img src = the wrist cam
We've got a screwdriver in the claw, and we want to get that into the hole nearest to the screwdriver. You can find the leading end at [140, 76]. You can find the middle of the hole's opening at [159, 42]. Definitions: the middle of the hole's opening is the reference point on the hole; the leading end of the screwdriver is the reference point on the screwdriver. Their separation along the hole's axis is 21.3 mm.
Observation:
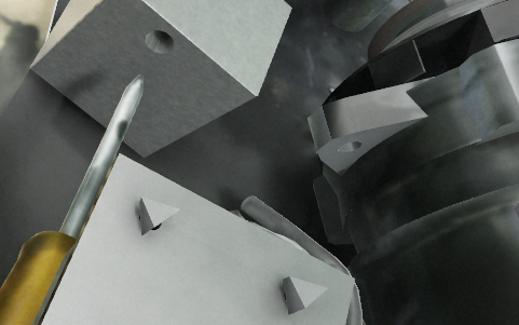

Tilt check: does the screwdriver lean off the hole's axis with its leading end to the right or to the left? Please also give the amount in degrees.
Left, 1°
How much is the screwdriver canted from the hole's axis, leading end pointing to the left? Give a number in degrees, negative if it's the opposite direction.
1
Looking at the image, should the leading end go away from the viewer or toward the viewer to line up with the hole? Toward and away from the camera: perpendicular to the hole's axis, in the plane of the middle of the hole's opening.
Away
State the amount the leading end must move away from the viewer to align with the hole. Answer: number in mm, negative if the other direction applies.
2.2
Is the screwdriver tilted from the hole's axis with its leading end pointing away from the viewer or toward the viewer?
Away
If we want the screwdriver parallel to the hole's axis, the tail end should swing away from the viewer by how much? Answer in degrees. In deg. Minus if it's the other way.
9
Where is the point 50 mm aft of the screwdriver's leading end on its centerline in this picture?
[99, 168]
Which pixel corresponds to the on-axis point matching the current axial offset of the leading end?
[140, 81]
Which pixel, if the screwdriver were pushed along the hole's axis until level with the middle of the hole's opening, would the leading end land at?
[160, 37]
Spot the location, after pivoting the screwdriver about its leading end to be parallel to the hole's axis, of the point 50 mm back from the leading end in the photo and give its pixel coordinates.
[88, 180]
